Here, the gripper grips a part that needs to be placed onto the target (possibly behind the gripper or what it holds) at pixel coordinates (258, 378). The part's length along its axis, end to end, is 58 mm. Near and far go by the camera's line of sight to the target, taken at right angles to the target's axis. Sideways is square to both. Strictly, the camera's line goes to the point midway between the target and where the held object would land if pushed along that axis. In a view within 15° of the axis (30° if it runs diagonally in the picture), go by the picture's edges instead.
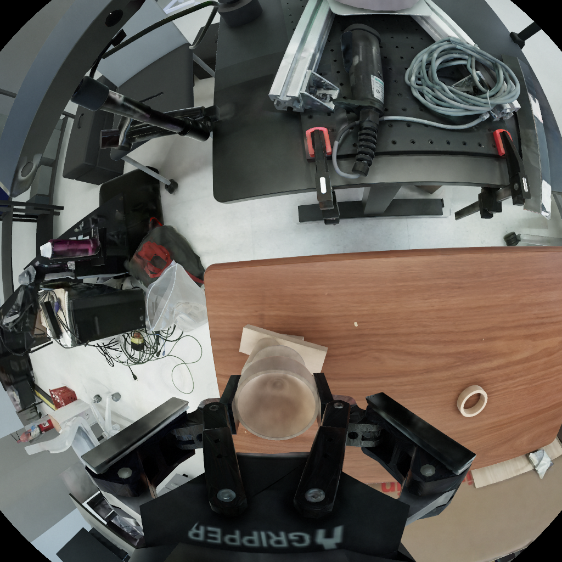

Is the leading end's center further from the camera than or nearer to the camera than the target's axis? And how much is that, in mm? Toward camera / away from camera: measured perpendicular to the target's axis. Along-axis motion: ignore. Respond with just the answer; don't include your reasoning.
Nearer, 21 mm
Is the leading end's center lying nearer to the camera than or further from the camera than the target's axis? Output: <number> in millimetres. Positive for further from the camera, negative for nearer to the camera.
-21
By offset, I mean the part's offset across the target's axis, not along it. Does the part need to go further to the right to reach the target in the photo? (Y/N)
N
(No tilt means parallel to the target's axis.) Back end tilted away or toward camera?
toward
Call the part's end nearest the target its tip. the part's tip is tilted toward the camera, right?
no
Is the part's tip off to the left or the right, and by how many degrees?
The left, 10°
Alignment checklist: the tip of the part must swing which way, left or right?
right
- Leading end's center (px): (278, 370)
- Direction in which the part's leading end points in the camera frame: [0.01, -0.02, 1.00]
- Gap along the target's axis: 6 mm
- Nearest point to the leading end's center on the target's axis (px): (256, 381)
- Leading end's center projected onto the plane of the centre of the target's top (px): (280, 367)
